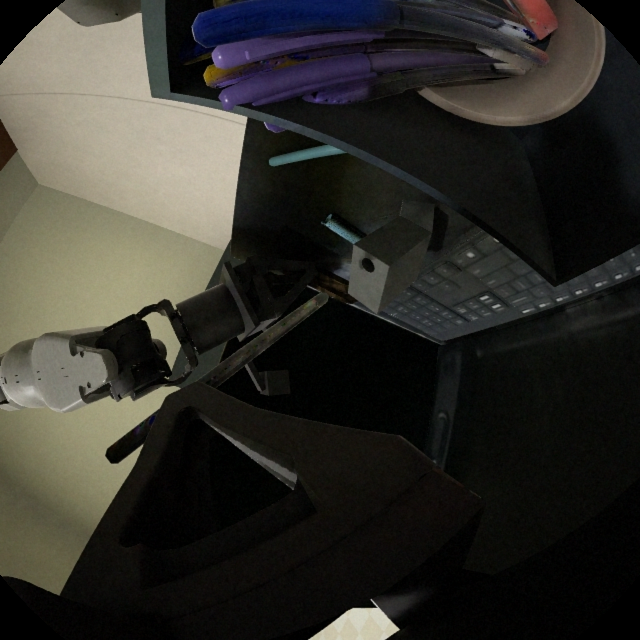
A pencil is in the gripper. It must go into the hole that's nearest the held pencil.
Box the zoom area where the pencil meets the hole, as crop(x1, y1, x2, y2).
crop(280, 210, 430, 360)
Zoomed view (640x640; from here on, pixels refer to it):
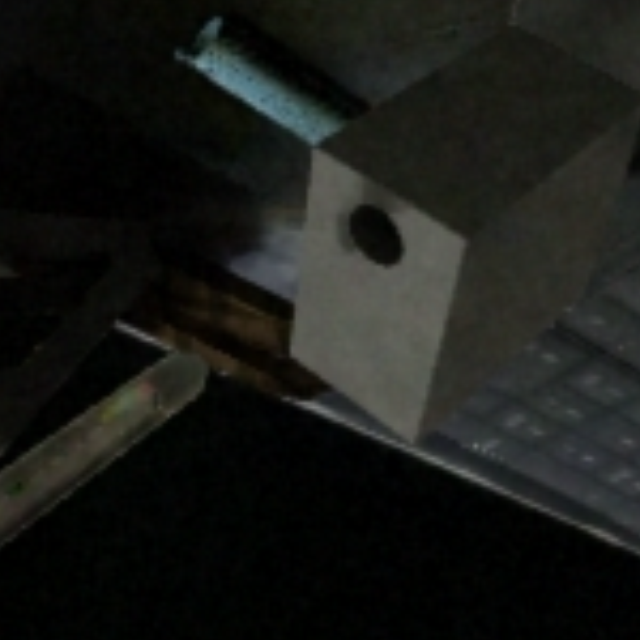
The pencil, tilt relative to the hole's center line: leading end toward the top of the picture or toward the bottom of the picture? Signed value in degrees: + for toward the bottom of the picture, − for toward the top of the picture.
0.2
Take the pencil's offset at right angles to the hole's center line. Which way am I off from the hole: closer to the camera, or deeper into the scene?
Deeper into the scene.
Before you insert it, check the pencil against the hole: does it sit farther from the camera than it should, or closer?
Farther
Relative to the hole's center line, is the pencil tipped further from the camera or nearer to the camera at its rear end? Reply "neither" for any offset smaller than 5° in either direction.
nearer
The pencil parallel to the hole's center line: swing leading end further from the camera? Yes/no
no
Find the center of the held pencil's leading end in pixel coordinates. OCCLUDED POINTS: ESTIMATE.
[192, 368]
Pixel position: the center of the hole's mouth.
[376, 235]
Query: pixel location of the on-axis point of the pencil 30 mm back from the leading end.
[63, 462]
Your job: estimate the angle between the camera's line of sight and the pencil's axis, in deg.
38.4°
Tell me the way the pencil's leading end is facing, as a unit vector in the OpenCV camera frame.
[0.52, -0.43, 0.74]
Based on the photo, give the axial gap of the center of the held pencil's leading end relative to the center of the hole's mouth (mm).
35.7 mm
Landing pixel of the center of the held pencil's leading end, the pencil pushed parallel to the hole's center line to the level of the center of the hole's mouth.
[359, 246]
